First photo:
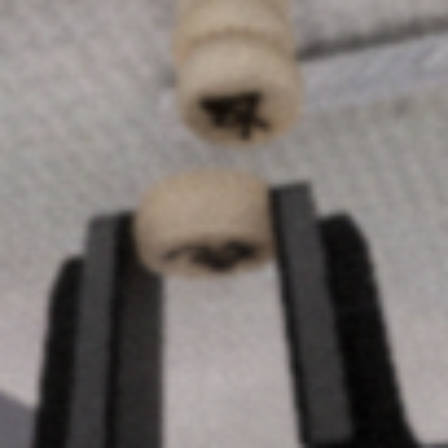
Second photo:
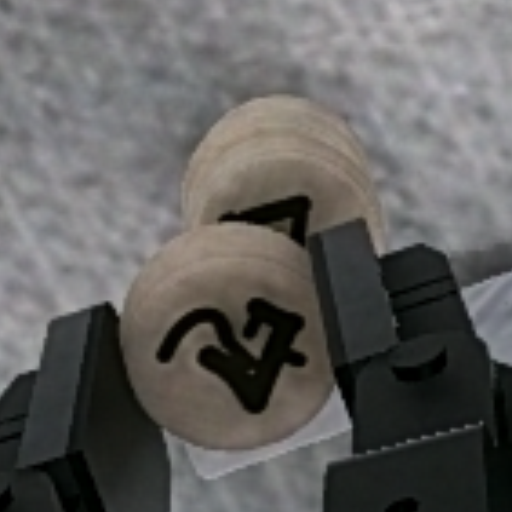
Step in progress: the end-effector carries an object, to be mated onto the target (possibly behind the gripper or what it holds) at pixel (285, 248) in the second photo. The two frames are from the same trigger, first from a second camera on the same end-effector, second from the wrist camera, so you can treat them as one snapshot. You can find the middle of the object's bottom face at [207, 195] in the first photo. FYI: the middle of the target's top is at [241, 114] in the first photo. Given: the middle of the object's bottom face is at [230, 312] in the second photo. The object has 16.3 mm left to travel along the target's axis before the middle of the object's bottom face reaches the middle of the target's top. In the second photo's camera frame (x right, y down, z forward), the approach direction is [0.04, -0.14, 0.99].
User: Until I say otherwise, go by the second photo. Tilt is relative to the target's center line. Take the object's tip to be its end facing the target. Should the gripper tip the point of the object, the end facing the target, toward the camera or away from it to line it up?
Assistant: Away from it
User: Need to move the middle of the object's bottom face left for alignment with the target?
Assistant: no
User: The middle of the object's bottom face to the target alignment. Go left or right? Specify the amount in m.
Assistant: right, 0.0066 m
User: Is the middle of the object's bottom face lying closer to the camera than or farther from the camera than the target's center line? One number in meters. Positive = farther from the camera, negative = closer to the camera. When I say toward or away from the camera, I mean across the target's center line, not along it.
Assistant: 0.0022
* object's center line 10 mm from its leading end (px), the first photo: [210, 252]
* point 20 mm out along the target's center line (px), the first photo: [247, 208]
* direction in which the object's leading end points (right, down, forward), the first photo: [-0.07, -0.80, 0.59]
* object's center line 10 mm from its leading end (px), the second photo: [233, 355]
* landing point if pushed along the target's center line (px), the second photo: [232, 265]
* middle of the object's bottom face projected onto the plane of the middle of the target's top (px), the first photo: [205, 121]
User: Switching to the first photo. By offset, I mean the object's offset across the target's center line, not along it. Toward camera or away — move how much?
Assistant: 1.4 mm toward the camera.
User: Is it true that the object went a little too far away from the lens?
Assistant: Yes
